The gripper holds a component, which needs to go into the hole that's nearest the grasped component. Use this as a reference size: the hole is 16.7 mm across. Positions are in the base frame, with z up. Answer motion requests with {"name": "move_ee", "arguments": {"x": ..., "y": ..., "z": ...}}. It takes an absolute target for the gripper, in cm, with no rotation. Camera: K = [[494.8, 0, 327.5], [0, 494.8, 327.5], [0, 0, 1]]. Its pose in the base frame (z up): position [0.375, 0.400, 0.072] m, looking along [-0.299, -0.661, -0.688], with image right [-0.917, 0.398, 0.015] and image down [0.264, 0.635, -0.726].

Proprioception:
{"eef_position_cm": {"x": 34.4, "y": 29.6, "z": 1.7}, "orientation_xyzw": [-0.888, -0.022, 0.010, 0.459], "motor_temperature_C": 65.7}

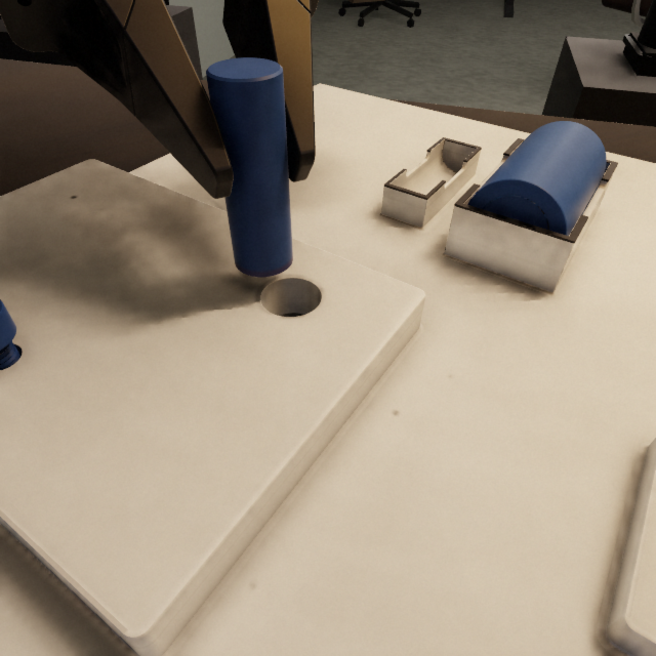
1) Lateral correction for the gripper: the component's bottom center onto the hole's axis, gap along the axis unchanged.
{"name": "move_ee", "arguments": {"x": 33.9, "y": 30.4, "z": 1.7}}
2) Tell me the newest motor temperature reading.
65.7 C
